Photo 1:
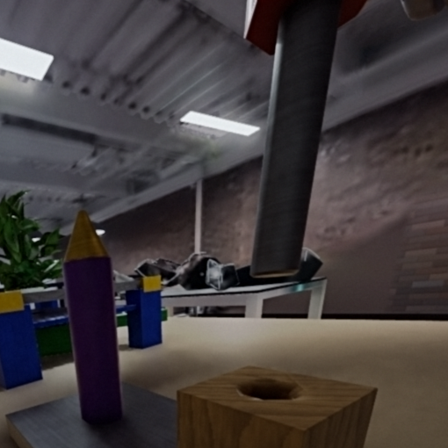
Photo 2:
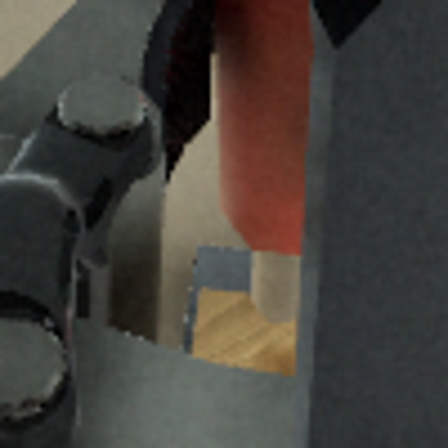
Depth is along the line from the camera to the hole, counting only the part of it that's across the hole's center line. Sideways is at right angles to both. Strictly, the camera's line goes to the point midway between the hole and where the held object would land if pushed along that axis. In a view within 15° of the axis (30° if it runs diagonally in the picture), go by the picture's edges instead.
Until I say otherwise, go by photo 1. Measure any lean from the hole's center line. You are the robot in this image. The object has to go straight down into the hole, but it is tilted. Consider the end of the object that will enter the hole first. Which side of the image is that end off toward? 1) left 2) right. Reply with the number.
1
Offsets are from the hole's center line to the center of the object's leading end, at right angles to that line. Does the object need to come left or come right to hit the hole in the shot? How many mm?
Right, 1.5 mm
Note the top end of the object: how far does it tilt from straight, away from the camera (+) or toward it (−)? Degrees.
5°
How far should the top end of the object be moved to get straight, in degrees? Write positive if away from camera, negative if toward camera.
-5°
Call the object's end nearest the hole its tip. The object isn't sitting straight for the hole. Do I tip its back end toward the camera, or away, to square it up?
Toward
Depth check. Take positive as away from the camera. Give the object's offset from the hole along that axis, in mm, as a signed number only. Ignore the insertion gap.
-2.3
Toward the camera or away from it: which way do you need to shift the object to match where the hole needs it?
Away
